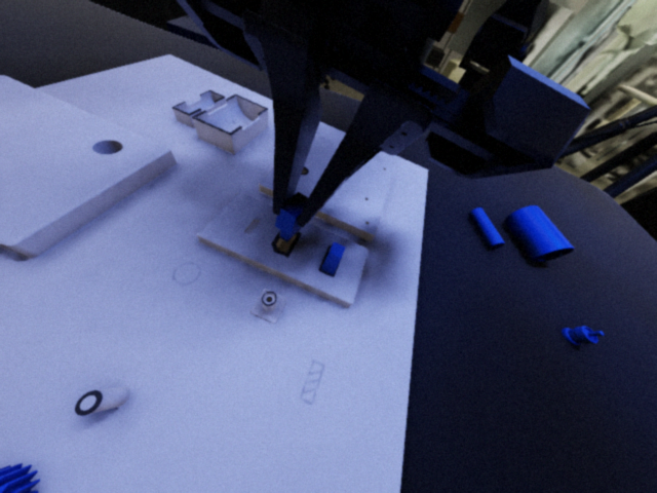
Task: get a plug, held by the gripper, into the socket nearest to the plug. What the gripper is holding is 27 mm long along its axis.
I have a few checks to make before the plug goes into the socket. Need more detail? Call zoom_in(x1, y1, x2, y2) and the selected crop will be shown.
zoom_in(230, 180, 340, 290)
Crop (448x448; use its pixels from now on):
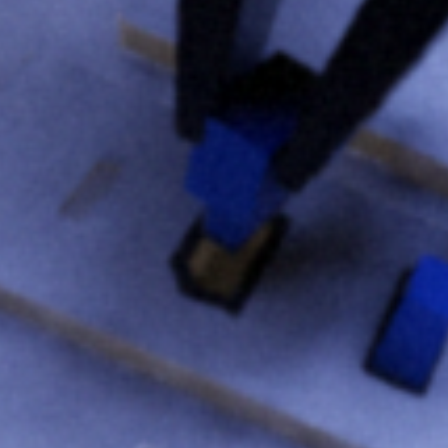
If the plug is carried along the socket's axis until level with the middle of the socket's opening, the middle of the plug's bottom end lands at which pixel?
[238, 249]
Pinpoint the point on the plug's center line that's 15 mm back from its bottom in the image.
[259, 154]
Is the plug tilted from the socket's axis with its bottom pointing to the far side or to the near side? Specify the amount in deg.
7° to the near side
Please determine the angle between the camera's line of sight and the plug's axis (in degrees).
43
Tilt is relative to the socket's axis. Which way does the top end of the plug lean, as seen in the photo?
Right
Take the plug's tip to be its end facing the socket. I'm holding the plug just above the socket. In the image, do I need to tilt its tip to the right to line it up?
Yes
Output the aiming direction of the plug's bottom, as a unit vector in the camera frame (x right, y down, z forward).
[-0.33, 0.60, 0.73]
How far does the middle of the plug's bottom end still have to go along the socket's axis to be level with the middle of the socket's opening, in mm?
10.5 mm
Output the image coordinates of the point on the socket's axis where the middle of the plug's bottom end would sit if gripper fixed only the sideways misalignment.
[232, 215]
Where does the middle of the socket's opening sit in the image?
[229, 248]
